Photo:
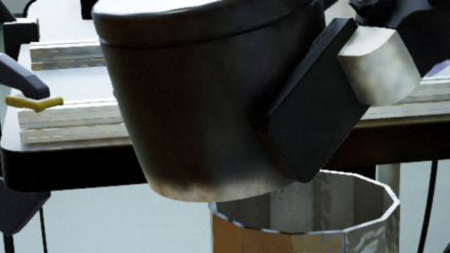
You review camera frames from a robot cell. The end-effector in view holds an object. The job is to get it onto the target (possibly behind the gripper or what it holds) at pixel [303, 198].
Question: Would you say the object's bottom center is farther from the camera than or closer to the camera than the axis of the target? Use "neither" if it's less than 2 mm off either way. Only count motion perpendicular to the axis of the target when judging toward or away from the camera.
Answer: Farther
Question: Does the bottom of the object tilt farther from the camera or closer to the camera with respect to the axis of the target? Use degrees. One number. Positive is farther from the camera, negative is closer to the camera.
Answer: 4
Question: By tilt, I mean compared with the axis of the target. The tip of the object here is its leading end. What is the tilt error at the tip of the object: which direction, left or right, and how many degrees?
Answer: Right, 10°
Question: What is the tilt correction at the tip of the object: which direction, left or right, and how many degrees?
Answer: Left, 10°
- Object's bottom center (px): (240,163)
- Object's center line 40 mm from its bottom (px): (210,21)
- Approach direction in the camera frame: [0.02, 0.95, 0.31]
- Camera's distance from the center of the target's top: 25.8 cm
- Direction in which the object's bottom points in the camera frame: [0.19, 0.91, 0.37]
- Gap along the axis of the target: 7 mm
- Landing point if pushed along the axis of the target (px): (240,186)
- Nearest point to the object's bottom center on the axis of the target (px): (303,174)
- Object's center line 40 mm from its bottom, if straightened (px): (237,16)
